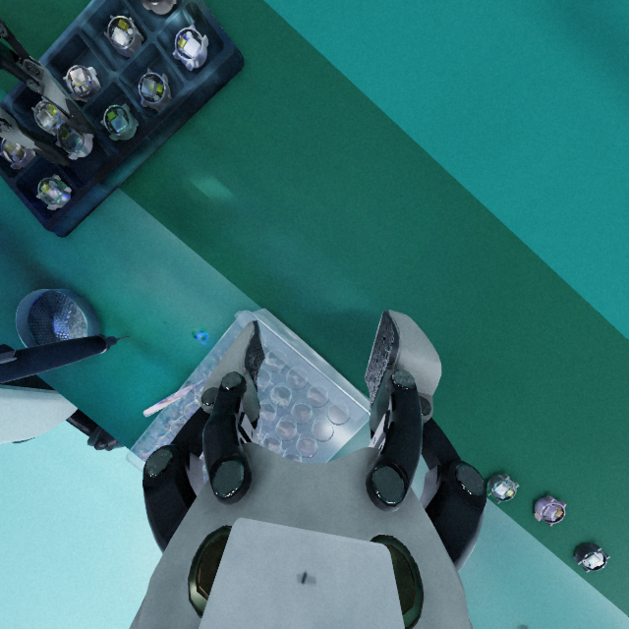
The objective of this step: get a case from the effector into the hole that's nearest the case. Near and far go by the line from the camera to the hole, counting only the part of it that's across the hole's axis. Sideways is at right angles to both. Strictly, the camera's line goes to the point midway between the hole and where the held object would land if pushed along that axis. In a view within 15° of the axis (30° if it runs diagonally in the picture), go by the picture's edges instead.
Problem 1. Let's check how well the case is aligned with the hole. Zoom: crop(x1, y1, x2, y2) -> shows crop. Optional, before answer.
crop(0, 60, 150, 210)
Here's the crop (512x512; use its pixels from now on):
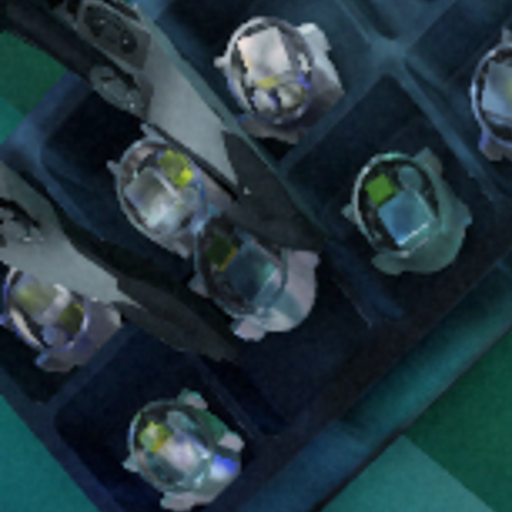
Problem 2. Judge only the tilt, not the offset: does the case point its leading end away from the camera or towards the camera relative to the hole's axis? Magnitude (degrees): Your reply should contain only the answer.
0°
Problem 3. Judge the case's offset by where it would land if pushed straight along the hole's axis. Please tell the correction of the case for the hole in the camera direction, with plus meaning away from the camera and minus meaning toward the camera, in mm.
+6.2 mm
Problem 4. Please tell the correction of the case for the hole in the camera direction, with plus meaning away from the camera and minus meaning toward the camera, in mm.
+6.2 mm
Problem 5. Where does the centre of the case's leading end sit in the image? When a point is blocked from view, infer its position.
[273, 281]
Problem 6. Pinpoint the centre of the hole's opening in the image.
[268, 320]
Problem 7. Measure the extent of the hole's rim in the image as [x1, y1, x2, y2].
[158, 194, 378, 441]
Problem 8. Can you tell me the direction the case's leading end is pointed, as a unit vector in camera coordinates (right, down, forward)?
[0.05, -0.12, 0.99]
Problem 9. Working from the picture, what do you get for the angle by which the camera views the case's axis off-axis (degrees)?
54°
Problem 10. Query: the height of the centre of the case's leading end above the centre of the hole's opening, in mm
7.2 mm
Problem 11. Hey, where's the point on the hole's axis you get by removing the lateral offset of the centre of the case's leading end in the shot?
[245, 308]
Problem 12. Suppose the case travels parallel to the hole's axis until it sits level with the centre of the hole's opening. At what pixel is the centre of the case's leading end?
[295, 294]
